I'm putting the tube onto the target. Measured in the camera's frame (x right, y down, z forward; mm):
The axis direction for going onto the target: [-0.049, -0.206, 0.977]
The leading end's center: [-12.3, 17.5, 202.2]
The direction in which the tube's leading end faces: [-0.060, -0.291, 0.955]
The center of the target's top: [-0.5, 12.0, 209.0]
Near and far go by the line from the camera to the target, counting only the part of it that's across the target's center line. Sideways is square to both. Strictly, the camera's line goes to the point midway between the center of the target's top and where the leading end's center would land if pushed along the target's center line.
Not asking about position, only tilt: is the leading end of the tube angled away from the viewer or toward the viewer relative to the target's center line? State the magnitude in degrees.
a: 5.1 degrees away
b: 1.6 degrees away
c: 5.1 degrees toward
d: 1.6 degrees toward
c

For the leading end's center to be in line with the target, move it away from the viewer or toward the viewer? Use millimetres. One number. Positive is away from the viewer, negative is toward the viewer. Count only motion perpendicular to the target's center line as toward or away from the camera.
-3.2

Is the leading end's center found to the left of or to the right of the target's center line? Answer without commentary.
Left

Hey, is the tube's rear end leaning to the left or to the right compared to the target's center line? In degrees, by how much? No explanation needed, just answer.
Right, 0.4 degrees
